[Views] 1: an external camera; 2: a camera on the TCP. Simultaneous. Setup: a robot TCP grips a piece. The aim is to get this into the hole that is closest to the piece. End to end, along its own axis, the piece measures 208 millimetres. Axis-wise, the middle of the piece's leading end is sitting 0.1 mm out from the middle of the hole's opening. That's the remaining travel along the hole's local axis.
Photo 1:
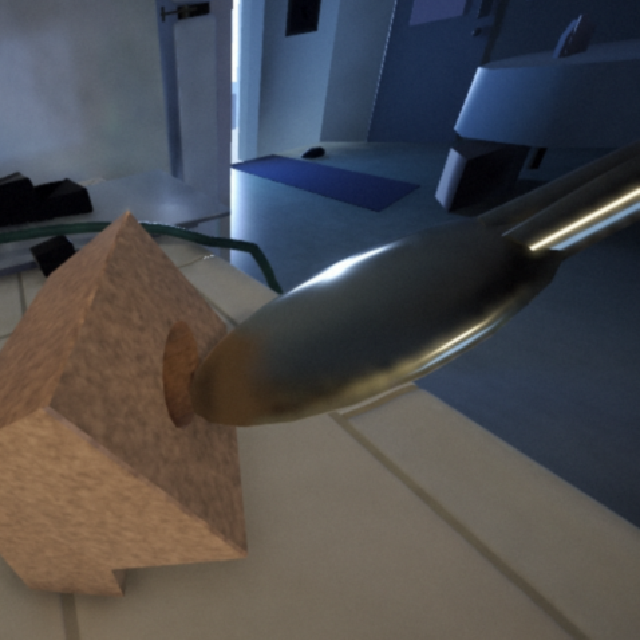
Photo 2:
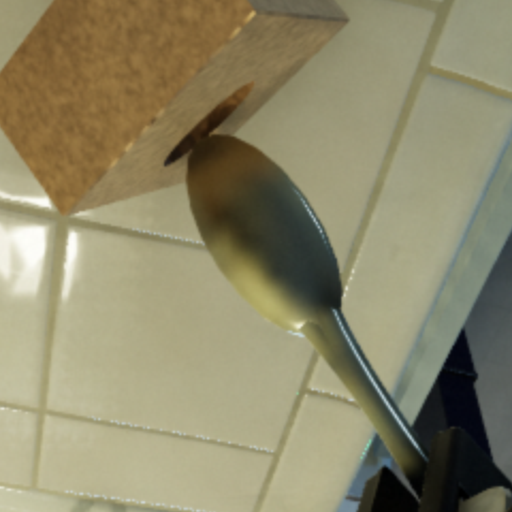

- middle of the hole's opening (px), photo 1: [182, 366]
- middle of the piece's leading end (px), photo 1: [189, 396]
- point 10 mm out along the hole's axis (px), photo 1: [219, 350]
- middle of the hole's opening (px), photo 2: [207, 125]
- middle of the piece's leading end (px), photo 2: [197, 141]
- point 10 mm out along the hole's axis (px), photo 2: [230, 155]
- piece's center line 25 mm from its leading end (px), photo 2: [248, 217]
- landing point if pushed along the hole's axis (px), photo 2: [196, 141]
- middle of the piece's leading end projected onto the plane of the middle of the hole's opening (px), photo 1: [188, 396]
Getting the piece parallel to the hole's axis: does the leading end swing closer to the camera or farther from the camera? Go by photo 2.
closer
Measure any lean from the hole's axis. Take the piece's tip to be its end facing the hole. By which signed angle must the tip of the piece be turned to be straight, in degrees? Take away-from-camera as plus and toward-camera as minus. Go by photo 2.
-5°
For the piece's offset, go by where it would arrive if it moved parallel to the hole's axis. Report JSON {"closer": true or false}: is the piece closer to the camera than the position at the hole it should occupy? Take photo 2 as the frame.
{"closer": false}
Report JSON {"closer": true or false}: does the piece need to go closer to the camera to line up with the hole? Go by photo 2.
{"closer": true}
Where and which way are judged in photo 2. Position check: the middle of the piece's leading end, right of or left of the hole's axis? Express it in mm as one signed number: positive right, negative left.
-4.7
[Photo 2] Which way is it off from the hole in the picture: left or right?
Left
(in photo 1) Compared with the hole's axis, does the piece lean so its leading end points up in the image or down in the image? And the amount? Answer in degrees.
5° down
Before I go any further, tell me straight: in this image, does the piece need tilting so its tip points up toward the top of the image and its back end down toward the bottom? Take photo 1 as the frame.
Yes
